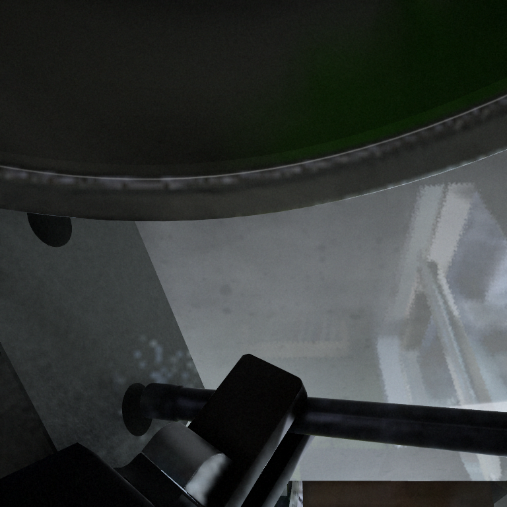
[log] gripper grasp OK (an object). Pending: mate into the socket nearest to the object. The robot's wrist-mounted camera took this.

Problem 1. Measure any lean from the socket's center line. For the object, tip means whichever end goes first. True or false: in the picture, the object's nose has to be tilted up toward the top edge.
False

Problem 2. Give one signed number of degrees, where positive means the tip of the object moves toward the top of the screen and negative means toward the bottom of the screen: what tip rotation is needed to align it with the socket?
-13

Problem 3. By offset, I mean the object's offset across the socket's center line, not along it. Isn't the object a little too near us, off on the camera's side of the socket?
No

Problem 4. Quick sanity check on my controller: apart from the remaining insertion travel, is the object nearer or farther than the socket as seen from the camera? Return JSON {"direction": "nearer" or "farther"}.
{"direction": "farther"}

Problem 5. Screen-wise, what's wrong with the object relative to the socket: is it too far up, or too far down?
It's too far up on the screen.
